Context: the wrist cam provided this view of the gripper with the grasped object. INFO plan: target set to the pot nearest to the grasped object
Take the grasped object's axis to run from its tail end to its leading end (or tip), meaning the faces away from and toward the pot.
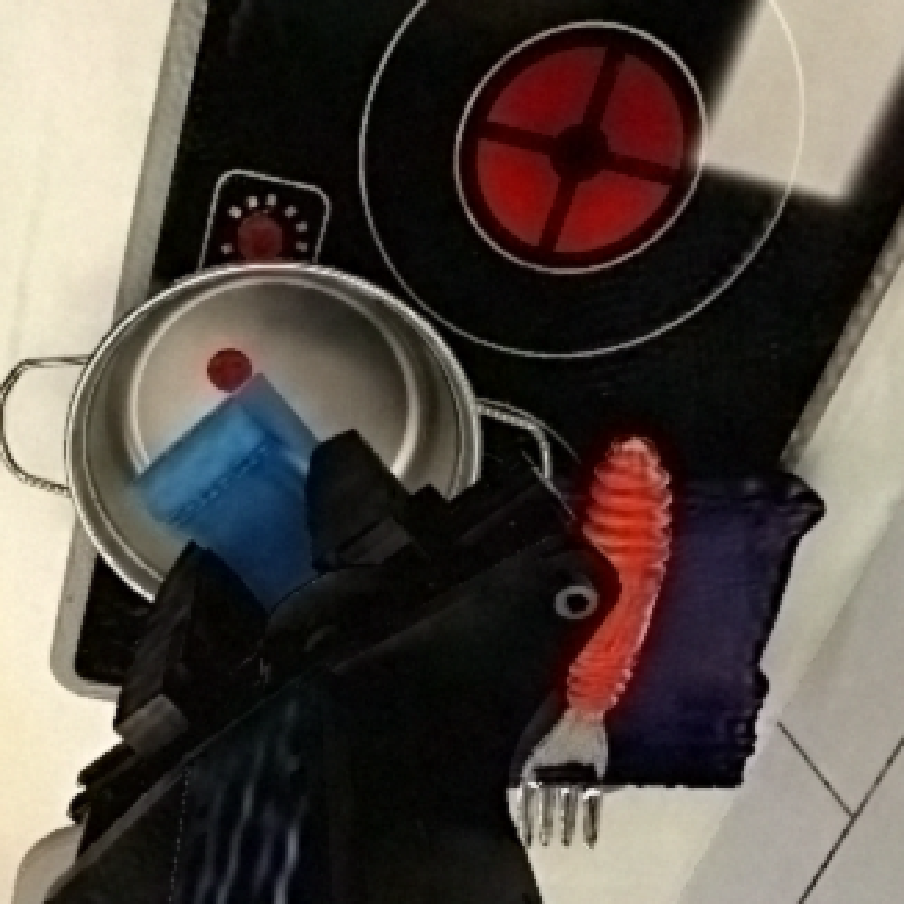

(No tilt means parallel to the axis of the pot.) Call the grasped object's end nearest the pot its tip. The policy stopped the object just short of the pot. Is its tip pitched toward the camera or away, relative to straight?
Its tip is pitched away from the camera.

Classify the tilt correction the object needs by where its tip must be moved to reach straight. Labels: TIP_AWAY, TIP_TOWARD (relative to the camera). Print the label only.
TIP_TOWARD

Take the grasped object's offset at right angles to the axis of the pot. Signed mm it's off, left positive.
-6.0 mm

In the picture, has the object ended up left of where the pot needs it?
No

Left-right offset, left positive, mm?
-6.0 mm

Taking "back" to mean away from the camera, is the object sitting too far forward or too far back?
too far back

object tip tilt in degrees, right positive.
8

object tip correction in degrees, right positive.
-8

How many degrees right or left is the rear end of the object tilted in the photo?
8° left.
